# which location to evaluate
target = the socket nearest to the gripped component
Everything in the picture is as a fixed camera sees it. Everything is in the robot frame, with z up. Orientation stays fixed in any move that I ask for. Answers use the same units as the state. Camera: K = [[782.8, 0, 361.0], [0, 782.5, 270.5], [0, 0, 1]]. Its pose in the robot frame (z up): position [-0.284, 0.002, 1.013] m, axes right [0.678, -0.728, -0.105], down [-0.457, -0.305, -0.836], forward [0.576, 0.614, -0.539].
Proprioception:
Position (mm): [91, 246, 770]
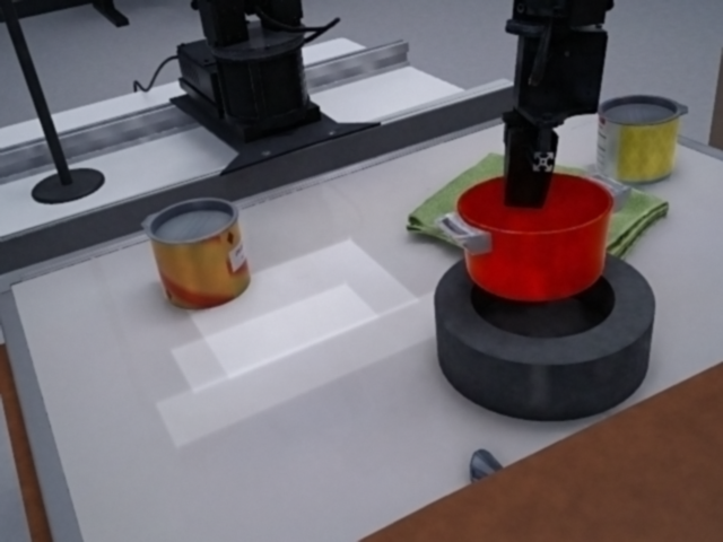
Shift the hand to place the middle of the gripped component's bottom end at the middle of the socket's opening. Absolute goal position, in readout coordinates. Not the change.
[85, 237, 759]
